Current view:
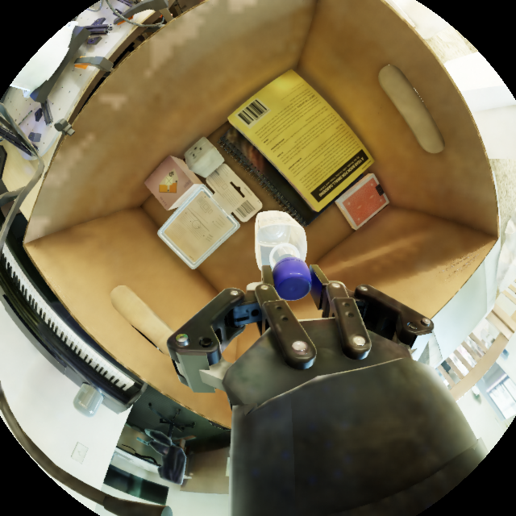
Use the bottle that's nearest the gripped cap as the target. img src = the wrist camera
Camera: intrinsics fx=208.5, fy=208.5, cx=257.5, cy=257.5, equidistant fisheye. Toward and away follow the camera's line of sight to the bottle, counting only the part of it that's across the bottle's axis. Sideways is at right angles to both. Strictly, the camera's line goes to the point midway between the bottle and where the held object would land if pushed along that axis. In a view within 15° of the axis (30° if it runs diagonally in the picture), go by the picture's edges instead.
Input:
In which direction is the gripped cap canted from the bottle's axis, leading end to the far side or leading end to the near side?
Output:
Near side

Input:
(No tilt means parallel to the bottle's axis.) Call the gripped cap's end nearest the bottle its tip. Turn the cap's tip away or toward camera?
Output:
away

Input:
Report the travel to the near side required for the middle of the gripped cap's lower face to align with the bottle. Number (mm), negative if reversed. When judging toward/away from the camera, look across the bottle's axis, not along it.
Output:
-7.7

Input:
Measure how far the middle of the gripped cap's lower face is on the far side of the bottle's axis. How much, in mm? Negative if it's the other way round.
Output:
-7.7

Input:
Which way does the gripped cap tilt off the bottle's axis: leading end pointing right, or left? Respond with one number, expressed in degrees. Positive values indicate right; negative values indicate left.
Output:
6
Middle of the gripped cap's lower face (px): (290, 270)
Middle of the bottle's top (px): (287, 264)
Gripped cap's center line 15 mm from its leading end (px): (292, 282)
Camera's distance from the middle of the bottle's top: 20.8 cm
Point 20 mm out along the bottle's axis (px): (290, 272)
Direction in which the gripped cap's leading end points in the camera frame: [-0.01, -0.58, 0.82]
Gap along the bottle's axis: 31.5 mm
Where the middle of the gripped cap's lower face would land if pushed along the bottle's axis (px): (284, 257)
